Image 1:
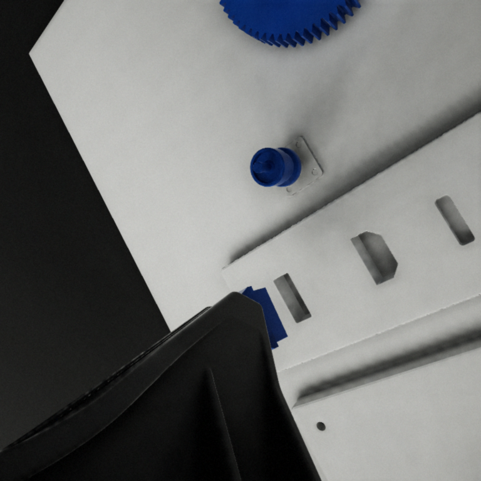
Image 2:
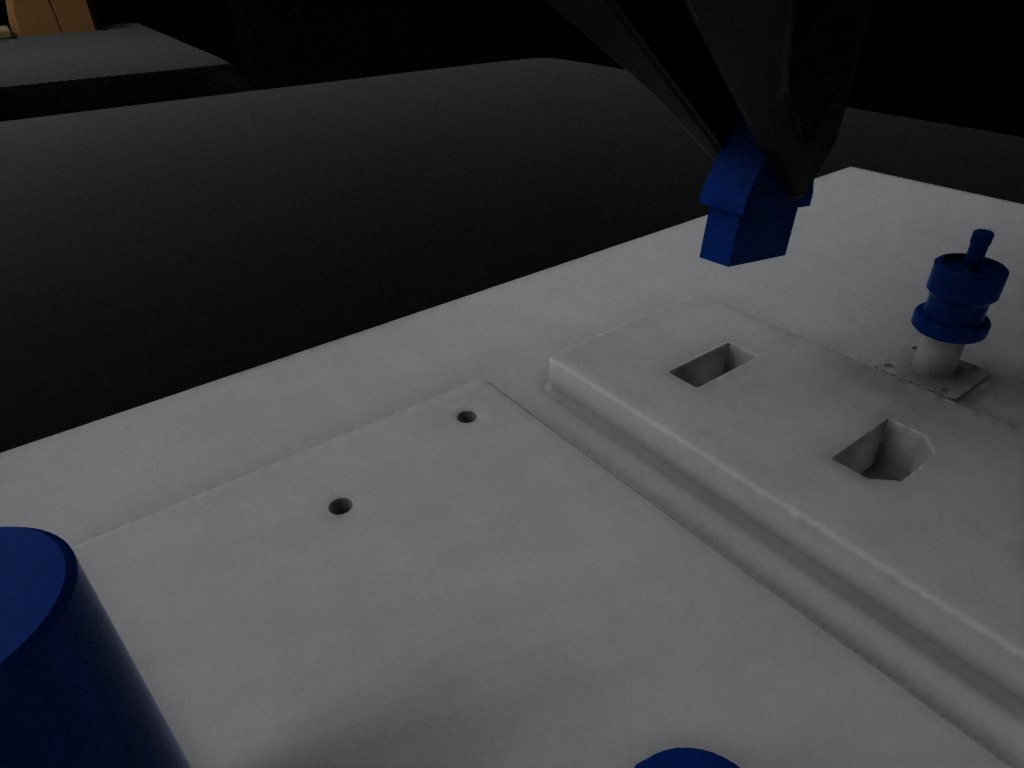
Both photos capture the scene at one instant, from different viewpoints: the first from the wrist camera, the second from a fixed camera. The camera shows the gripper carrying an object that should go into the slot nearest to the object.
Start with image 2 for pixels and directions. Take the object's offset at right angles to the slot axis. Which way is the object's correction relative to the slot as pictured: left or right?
Left

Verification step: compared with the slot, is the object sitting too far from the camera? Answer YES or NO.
NO

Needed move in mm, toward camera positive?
-1.0 mm

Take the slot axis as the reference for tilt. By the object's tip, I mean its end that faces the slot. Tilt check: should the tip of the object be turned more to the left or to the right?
right

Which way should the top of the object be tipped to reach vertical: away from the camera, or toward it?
toward
